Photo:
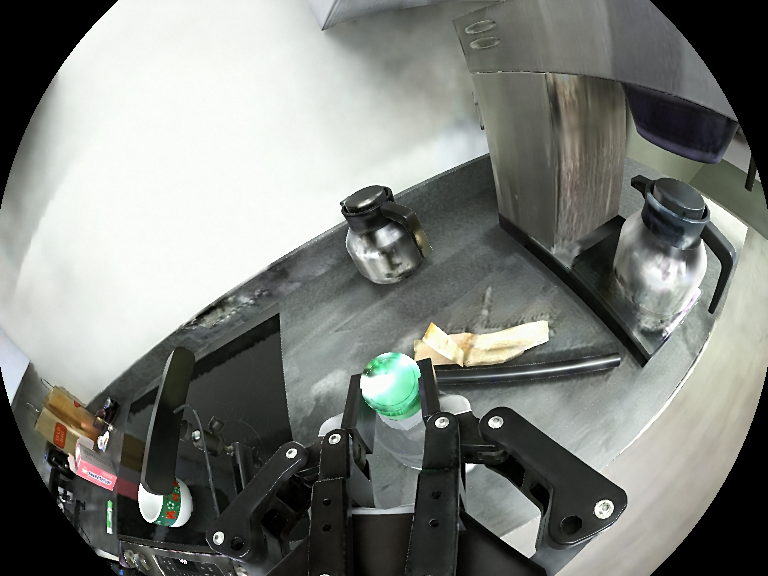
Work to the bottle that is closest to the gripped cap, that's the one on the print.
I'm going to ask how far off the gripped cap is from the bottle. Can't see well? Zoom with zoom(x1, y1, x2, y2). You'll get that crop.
zoom(360, 350, 460, 450)
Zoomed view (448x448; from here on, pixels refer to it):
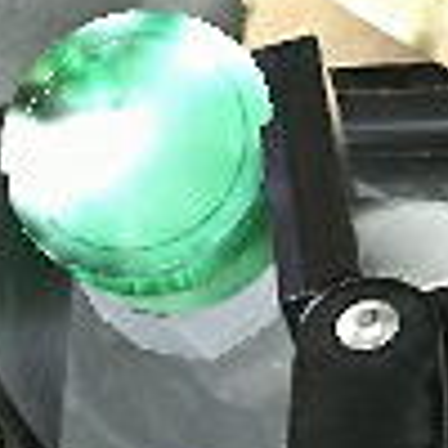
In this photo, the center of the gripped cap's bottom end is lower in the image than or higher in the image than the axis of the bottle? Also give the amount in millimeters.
Higher, 3 mm
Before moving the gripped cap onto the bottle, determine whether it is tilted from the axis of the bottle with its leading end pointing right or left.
Left
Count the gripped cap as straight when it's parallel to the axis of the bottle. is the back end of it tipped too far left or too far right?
right
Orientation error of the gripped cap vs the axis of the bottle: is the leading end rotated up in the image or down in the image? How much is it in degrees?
Up, 7.3 degrees
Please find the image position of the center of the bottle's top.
(161, 235)
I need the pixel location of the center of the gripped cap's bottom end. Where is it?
(175, 187)
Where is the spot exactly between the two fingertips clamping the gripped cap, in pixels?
(160, 135)
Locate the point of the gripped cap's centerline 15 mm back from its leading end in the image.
(141, 152)
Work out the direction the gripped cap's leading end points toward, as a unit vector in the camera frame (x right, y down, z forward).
[0.28, 0.58, 0.76]
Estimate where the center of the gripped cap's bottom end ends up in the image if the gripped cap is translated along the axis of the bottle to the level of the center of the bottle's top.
(194, 210)
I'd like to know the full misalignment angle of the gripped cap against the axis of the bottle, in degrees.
8.3 degrees
